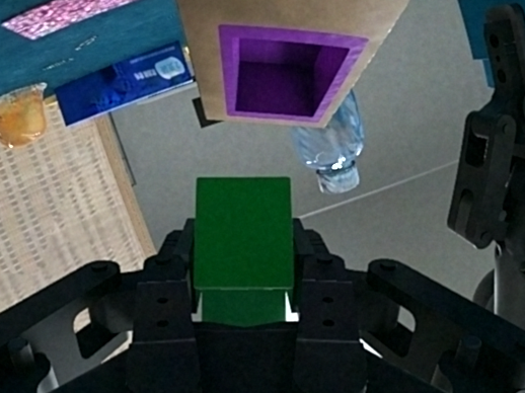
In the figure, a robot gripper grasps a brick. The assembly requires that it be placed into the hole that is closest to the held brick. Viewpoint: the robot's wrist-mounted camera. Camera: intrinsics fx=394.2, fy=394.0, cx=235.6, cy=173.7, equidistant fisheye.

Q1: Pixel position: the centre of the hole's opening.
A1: (281, 85)

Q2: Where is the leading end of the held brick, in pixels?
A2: (243, 199)

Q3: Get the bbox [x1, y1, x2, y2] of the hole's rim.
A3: [232, 37, 351, 117]

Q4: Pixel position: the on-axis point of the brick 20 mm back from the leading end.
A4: (243, 249)

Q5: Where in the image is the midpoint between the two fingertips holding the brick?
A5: (243, 247)

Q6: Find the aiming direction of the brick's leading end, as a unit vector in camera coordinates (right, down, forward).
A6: [0.00, -0.95, 0.30]

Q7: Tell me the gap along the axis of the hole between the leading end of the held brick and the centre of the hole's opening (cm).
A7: 4.15 cm

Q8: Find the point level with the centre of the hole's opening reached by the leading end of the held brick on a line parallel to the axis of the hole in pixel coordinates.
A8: (250, 101)

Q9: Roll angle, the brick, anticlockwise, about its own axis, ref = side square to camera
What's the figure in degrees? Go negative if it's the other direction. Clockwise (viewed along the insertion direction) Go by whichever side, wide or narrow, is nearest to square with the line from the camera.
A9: 0

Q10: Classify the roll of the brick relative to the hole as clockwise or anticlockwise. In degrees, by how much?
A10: anticlockwise, 1 degree

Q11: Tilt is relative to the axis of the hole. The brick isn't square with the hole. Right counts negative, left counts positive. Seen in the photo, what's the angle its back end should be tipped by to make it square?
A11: 5°

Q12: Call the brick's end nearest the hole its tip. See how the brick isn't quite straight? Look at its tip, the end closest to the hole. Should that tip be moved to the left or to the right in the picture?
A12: Right

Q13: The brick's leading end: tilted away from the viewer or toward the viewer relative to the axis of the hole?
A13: away

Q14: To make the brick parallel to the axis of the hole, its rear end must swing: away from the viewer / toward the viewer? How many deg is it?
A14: away, 7 degrees

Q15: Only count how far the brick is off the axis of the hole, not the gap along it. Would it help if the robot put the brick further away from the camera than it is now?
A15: No

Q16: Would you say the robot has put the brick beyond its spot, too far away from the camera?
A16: Yes
